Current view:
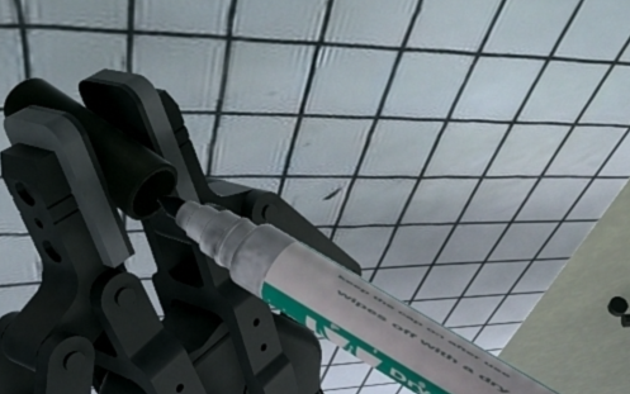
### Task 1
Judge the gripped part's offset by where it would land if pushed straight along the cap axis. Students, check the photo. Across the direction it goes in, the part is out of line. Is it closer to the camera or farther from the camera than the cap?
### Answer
Farther
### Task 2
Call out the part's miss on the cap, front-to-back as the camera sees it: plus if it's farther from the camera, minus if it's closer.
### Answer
+1.6 mm
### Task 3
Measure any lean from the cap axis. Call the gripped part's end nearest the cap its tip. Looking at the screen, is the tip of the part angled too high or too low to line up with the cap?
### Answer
Too low
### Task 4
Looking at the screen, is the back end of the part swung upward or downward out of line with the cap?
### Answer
upward
